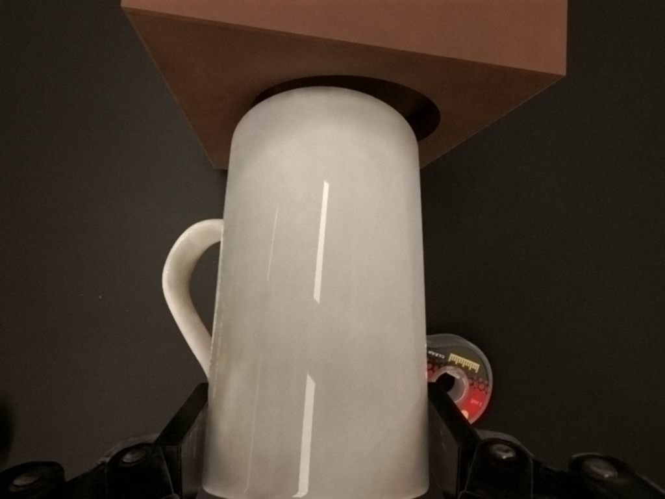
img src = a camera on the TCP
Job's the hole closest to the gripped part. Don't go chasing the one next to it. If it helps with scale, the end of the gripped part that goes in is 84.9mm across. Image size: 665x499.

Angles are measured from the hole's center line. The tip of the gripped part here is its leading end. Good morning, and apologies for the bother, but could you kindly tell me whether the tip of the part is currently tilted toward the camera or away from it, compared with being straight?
Away

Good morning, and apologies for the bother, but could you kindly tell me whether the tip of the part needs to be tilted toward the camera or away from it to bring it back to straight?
Toward

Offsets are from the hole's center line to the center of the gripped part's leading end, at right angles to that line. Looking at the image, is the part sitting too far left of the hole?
Yes

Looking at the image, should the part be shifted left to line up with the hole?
No

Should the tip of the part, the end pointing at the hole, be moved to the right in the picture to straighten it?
Yes

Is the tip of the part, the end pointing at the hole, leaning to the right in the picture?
No

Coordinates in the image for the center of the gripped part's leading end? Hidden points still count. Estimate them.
(324, 161)

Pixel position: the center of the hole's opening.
(344, 123)

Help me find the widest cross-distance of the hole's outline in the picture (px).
189 px

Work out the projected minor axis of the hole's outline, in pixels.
77 px

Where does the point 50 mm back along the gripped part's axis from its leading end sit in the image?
(322, 258)

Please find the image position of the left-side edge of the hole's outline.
(252, 118)

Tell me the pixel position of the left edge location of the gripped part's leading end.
(233, 158)

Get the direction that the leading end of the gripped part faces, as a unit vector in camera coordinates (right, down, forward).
[0.01, -0.90, 0.45]

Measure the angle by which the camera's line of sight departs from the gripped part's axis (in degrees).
50°

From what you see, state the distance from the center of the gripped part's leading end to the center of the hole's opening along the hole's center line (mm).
18 mm

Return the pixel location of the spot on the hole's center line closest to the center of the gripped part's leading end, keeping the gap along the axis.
(342, 161)

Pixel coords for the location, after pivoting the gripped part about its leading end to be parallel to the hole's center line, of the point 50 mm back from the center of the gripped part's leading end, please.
(319, 268)

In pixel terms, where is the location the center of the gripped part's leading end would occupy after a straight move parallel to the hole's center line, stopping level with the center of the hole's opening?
(327, 123)

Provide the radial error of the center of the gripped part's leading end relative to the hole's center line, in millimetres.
8 mm
